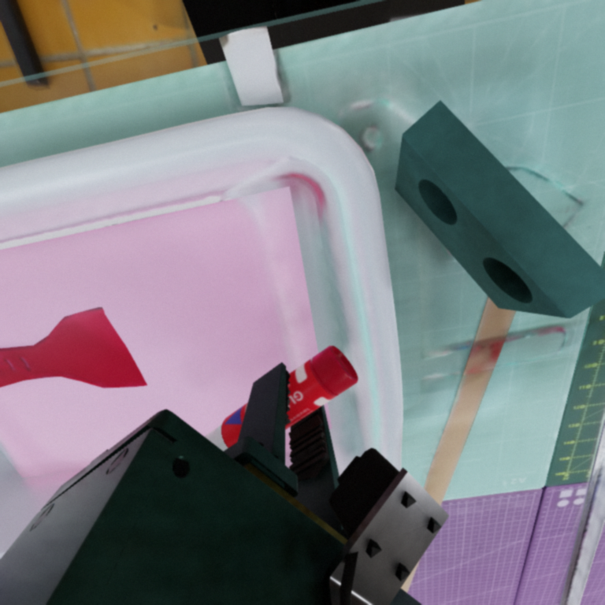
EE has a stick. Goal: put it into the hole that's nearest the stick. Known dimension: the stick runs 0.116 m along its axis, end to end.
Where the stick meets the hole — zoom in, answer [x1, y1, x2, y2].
[250, 130, 600, 480]
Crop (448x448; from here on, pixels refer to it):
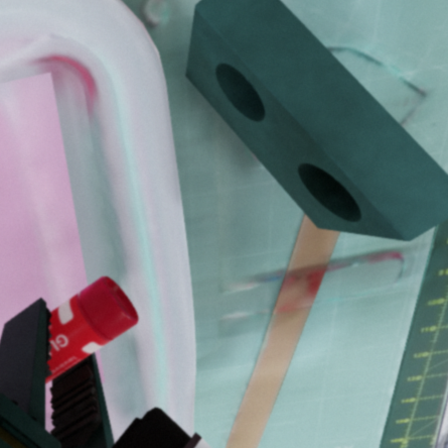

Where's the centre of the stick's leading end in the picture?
(121, 297)

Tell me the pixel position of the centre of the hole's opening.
(327, 192)

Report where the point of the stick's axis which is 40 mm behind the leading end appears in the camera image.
(58, 345)

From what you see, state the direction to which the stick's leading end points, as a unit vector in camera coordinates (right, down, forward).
[0.75, -0.63, -0.19]

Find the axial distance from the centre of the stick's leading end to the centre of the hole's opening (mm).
94 mm

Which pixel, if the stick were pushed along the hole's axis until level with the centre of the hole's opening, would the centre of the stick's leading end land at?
(304, 170)

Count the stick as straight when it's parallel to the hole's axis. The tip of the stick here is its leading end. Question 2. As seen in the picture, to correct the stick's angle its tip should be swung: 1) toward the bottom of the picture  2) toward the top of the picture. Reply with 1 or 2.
1

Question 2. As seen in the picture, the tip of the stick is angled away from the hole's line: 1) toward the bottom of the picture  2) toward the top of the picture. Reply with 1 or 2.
2

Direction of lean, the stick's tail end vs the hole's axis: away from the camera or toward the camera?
Toward

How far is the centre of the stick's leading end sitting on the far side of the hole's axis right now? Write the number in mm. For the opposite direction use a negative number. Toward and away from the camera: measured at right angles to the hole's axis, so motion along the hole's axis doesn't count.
1

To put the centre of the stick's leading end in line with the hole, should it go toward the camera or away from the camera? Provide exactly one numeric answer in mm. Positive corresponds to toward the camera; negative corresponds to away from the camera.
1
